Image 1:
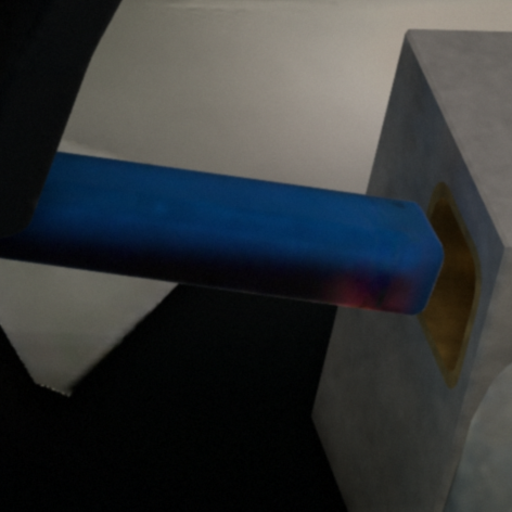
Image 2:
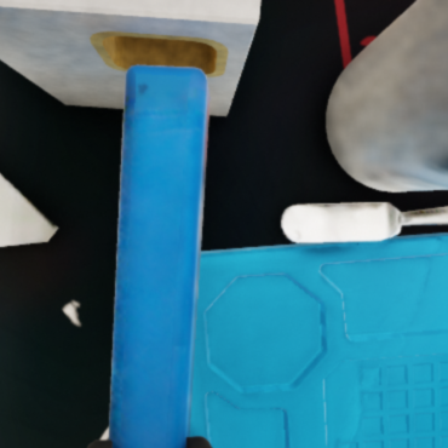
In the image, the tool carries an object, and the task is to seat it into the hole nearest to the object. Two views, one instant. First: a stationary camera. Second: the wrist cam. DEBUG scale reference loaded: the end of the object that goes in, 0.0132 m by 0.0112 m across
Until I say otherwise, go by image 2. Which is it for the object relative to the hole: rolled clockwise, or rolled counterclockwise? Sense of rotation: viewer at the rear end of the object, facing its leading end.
counterclockwise

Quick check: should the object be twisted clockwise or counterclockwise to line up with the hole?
clockwise

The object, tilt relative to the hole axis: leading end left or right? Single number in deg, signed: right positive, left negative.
0

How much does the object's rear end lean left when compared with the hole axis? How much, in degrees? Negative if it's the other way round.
0

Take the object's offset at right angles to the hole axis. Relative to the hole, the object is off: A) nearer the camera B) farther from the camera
A

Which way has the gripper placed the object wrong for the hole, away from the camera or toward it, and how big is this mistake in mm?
Toward the camera, 5 mm.

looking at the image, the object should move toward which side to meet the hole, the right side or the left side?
the left side

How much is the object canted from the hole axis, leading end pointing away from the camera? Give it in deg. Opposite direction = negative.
9

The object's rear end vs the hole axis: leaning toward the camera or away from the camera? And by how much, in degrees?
toward, 9 degrees

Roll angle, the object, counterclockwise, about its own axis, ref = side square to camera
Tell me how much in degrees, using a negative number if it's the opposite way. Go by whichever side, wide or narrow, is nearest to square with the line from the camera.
11
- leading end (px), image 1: [426, 259]
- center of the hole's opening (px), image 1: [445, 282]
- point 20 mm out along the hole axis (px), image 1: [296, 281]
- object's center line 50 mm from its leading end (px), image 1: [59, 208]
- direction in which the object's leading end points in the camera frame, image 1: [0.90, 0.13, 0.42]
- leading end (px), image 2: [169, 74]
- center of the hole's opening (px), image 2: [162, 57]
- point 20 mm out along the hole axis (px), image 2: [154, 172]
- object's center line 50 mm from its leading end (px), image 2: [152, 382]
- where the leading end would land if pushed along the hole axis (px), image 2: [171, 47]
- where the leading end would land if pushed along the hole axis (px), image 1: [458, 260]
